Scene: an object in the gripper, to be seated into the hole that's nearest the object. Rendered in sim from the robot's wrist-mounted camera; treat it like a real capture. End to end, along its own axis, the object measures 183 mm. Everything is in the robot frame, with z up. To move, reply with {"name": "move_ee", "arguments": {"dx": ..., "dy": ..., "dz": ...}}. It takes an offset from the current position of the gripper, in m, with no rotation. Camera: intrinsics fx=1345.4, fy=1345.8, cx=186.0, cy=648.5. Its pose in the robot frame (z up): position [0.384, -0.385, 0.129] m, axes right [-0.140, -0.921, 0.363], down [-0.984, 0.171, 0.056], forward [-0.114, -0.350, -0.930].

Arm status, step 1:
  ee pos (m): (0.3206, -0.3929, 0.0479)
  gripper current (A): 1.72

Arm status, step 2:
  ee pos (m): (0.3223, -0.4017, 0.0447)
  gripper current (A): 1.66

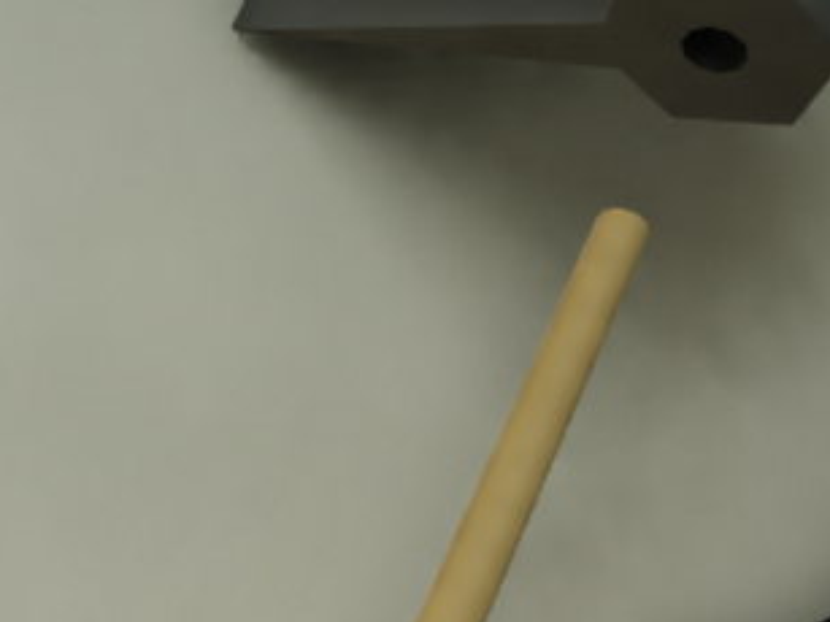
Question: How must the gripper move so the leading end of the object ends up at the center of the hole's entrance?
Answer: {"name": "move_ee", "arguments": {"dx": 0.0131, "dy": -0.0097, "dz": 0.0015}}
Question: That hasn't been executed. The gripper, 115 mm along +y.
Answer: {"name": "move_ee", "arguments": {"dx": 0.0000, "dy": 0.1150, "dz": 0.0000}}
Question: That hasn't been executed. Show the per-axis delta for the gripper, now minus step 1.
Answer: (0.0017, -0.0088, -0.0032)
